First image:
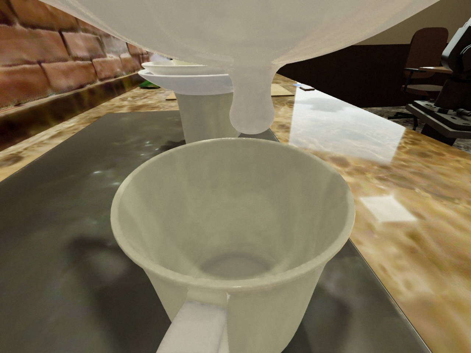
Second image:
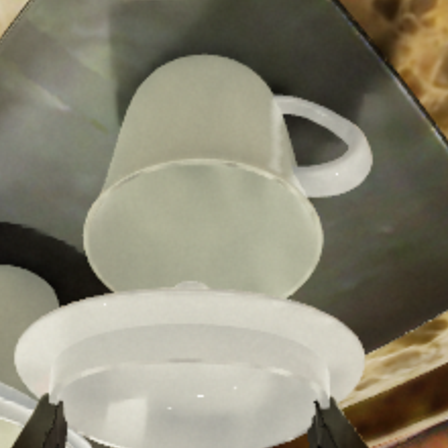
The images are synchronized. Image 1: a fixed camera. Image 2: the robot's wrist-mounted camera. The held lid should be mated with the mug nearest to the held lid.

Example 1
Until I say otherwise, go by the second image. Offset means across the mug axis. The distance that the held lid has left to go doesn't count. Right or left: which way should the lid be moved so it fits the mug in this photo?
right
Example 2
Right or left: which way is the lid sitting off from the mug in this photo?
left
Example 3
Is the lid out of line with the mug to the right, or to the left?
left
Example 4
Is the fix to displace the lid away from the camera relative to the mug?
Yes
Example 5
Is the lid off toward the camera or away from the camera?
toward the camera
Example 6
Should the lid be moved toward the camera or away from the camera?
away from the camera
